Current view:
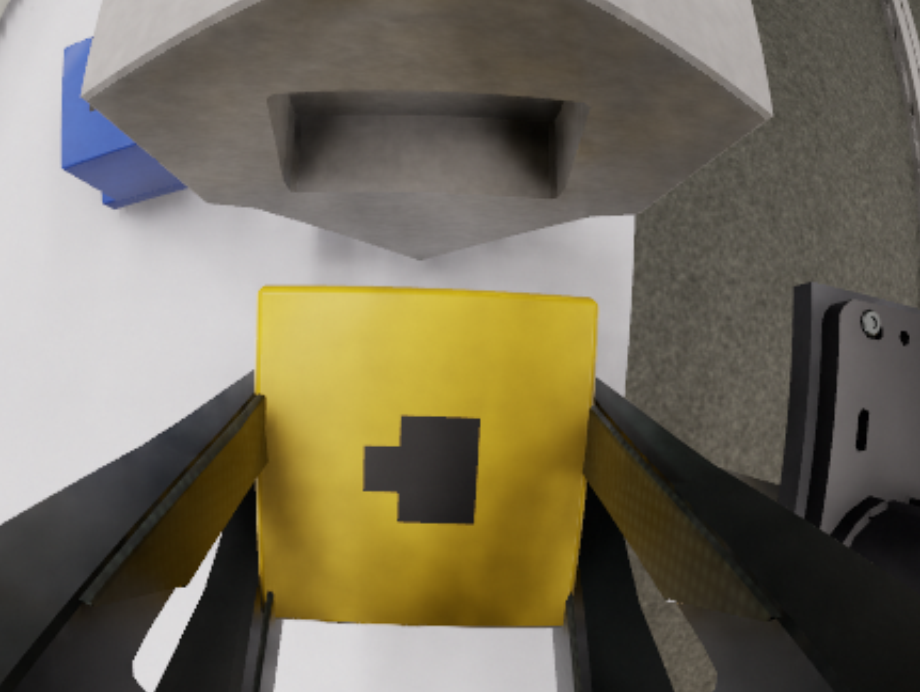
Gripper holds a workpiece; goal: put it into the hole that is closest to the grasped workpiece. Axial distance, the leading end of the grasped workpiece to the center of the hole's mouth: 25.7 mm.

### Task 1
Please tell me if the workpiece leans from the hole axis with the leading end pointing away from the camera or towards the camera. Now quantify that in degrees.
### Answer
5° towards
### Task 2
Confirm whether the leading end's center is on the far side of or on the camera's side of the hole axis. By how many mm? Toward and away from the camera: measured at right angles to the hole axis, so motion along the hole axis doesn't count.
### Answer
2 mm to the camera's side
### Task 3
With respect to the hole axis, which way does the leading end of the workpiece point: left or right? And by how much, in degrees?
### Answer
1° right
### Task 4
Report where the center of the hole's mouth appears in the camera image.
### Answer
(426, 151)
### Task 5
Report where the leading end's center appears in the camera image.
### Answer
(426, 296)
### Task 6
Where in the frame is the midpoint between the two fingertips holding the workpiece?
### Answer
(422, 400)
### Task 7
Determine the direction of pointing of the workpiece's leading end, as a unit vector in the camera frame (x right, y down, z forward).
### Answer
[0.03, -0.99, -0.16]
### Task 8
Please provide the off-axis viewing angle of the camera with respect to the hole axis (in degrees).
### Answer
68
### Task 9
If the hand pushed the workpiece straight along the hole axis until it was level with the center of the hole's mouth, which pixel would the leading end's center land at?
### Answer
(429, 146)
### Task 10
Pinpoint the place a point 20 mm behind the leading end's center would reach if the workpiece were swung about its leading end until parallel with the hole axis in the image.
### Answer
(422, 422)
